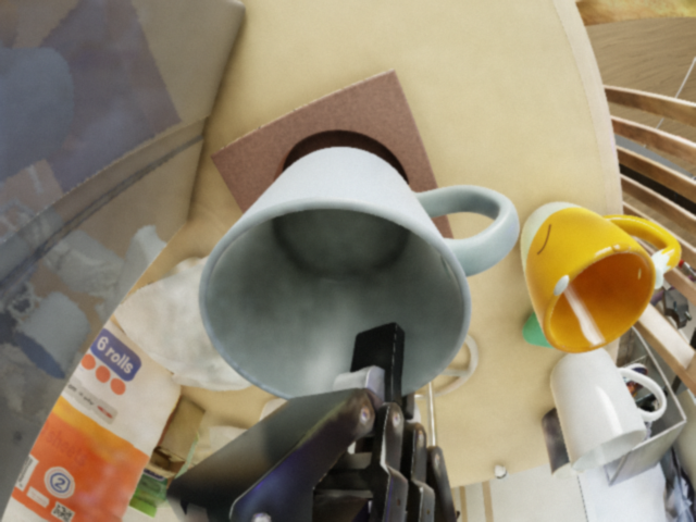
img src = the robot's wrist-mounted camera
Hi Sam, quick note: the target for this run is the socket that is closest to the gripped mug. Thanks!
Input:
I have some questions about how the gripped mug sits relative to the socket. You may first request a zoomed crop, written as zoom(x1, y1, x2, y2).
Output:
zoom(120, 90, 470, 440)
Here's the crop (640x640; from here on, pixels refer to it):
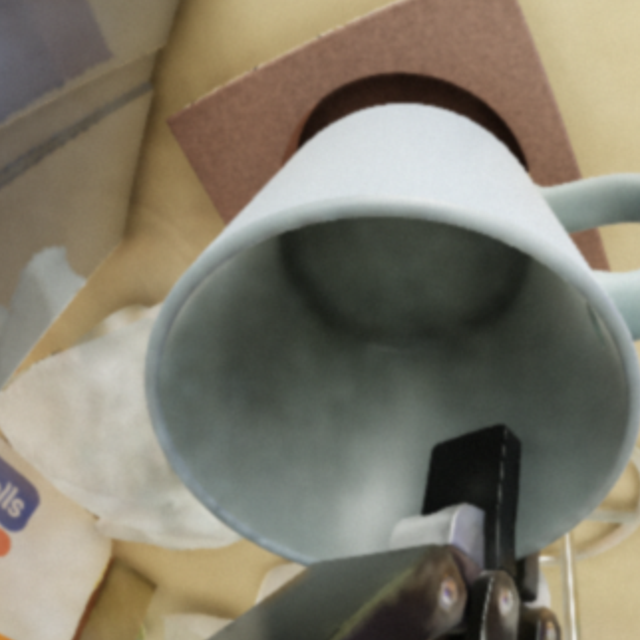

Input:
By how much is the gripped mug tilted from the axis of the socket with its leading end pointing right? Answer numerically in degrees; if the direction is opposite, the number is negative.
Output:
-4

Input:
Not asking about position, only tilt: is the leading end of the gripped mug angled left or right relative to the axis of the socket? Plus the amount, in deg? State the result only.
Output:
4° left

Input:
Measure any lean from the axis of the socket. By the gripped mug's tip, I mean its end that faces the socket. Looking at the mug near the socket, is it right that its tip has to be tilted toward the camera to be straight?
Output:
Yes

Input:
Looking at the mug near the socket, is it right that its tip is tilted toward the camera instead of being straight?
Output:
No
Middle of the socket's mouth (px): (403, 199)
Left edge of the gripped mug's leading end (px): (278, 200)
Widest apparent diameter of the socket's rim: 254 px
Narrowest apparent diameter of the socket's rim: 231 px
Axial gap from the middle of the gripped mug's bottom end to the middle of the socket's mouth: 24.7 mm
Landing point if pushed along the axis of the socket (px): (414, 199)
